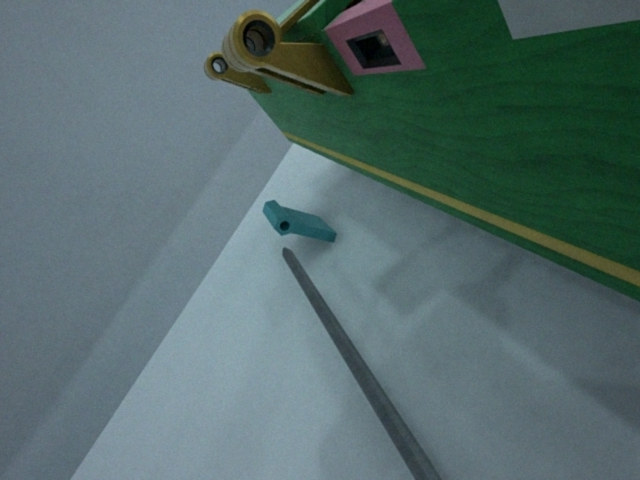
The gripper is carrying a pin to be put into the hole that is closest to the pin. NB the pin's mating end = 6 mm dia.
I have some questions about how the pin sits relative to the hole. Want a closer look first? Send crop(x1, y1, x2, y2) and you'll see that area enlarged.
crop(220, 190, 320, 290)
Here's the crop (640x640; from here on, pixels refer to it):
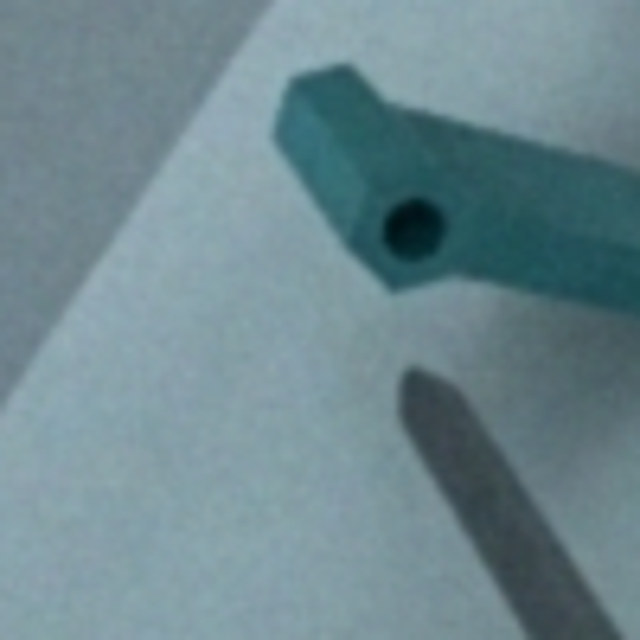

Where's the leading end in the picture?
[412, 378]

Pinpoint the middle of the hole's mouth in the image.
[414, 230]

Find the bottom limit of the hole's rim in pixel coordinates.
[415, 261]

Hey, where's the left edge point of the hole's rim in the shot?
[381, 233]

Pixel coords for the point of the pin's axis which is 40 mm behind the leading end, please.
[551, 601]

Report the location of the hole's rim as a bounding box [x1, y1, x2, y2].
[382, 198, 447, 261]

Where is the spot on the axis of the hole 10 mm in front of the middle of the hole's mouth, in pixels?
[439, 262]

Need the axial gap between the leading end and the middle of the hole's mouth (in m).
0.0339 m

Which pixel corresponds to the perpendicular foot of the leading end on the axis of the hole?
[506, 350]

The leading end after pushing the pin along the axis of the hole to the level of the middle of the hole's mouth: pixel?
[331, 253]

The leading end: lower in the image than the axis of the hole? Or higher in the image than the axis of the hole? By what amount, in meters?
Lower, 0.0015 m

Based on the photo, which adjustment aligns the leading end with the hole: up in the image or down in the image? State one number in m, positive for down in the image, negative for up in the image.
-0.0015

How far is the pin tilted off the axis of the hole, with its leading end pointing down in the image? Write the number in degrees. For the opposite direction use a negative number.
-3

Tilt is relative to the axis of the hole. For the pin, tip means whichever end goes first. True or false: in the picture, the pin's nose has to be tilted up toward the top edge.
False
